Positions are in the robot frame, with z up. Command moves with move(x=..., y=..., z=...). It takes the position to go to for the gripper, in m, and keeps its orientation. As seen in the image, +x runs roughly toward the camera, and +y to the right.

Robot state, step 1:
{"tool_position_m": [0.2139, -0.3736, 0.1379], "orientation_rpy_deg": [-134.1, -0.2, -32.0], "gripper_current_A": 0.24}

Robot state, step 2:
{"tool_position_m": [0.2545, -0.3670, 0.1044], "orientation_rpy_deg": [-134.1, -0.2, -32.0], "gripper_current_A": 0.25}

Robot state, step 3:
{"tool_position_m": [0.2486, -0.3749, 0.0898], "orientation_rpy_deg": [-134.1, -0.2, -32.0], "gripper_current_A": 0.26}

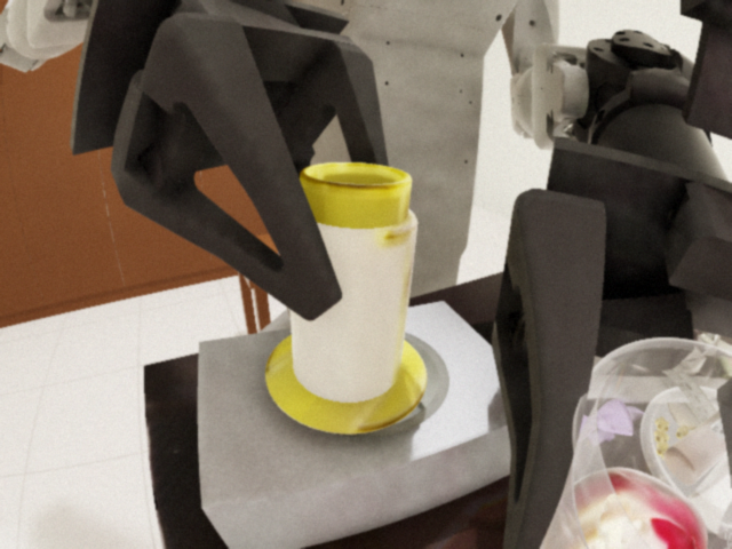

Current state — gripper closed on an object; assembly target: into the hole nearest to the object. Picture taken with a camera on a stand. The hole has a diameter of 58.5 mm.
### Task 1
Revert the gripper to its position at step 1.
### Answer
move(x=0.2139, y=-0.3736, z=0.1379)
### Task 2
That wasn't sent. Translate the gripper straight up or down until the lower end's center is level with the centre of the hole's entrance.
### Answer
move(x=0.2486, y=-0.3749, z=0.0798)
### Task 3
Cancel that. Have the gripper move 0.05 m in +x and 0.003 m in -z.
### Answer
move(x=0.2986, y=-0.3749, z=0.0868)
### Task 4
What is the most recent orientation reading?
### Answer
[-134.1, -0.2, -32.0]
